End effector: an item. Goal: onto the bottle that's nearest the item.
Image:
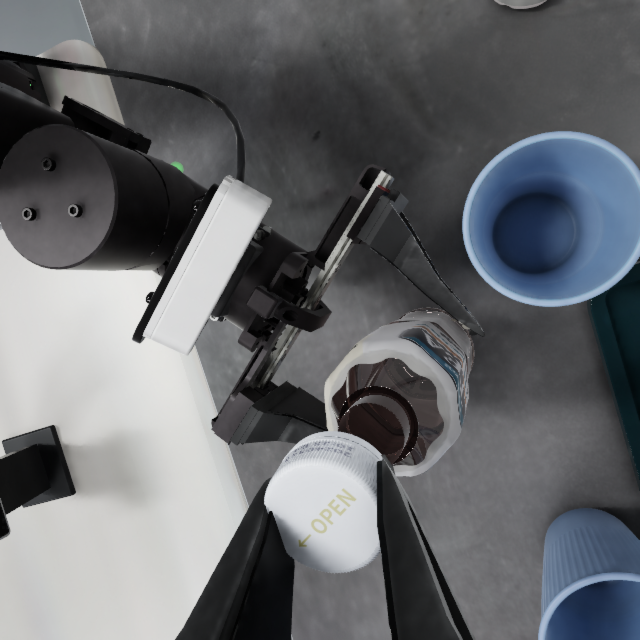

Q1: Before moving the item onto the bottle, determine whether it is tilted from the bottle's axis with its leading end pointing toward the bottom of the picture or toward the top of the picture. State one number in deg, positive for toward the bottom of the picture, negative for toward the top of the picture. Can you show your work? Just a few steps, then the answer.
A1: Leading end at (338, 484)
10 mm back along its center line: (328, 506)
If it were straight, that would be at (327, 500)
The difference has a component of 6.0 px toward the bottom of the picture
At about 4.04 px/mm, that's 6.0 / 4.04 = 1.5 mm
Its tail end leans asin(1.5 / 10) = 9° that way, so its leading end points toward the top of the picture
Answer: -9

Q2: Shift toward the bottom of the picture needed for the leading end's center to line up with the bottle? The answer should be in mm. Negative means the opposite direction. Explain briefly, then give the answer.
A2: Leading end at (338, 484), bottle at (370, 436)
Gap along the axis ≈ 55.4 mm
Pushed straight on, it lands at (379, 424)
Its miss has a component of 13.1 px toward the top of the picture
Scale that way ≈ 2.74 px/mm
Offset = 13.1 / 2.74 = 4.8 mm
Answer: 4.8

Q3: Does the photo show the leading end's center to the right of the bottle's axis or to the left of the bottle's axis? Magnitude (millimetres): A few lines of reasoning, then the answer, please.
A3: Leading end at (338, 484), bottle at (370, 436)
Gap along the axis ≈ 55.4 mm
Pushed straight on, it lands at (379, 424)
Its miss has a component of 9.1 px to the right
Scale that way ≈ 2.78 px/mm
Offset = 9.1 / 2.78 = 3.3 mm
Answer: right, 3.3 mm
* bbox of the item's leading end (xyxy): [283, 430, 397, 536]
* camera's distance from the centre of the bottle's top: 19.6 cm
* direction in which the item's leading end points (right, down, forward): [0.27, -0.24, 0.93]
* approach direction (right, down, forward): [0.29, -0.09, 0.95]
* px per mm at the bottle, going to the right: 2.8
